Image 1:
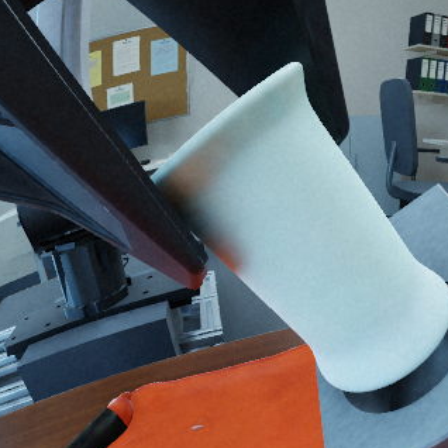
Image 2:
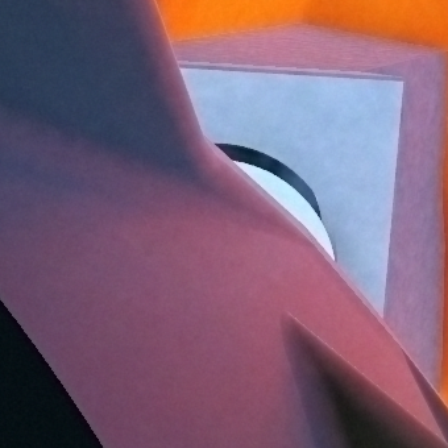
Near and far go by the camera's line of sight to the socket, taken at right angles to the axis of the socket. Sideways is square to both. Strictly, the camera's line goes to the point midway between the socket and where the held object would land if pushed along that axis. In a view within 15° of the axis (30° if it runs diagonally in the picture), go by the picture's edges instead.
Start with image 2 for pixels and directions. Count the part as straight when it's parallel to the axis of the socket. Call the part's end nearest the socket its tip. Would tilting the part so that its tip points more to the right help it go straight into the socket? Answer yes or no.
no

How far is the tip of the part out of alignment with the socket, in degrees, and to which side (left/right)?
7 degrees, right

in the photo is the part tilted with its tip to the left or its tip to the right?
right
